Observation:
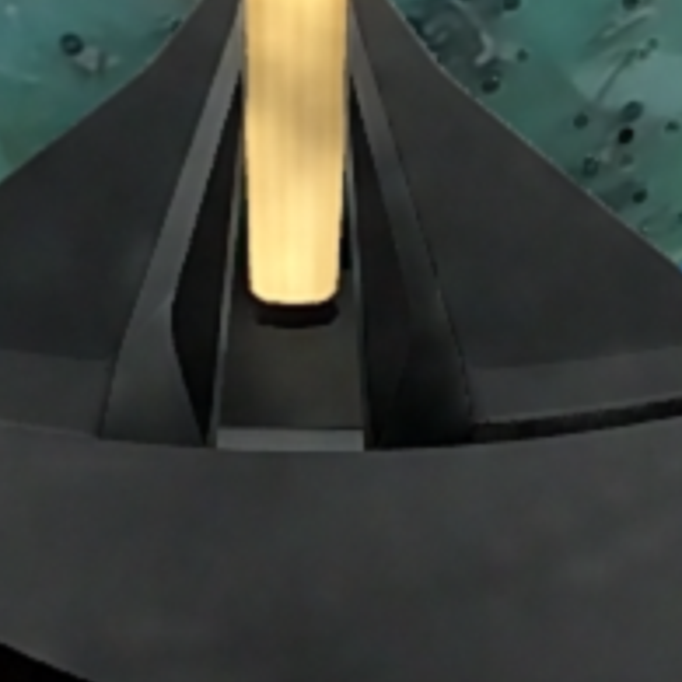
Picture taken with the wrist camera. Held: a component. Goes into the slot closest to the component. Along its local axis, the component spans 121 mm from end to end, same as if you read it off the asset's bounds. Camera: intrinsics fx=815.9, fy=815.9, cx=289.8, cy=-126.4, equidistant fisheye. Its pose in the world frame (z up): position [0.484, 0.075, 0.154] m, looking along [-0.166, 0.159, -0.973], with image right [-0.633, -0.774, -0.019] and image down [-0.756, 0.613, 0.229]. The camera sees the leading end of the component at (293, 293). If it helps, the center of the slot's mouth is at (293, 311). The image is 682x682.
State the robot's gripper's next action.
Swing the component's rear end 16° nearer to the camera, pivoting on its leading end. Move the component 2 mm nearer to the camera. Then slide it straight in.
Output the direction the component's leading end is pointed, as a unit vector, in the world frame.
[-0.77, 0.64, -0.03]
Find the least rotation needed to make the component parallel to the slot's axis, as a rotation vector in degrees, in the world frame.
[-11, -13, 1]
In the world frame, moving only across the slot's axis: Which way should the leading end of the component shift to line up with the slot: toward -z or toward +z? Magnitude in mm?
+z, 2 mm
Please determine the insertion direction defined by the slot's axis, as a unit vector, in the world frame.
[-0.74, 0.59, -0.32]
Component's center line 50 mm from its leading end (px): (296, 46)
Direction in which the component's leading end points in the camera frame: [-0.01, 0.96, 0.26]
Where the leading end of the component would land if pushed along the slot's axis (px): (293, 300)
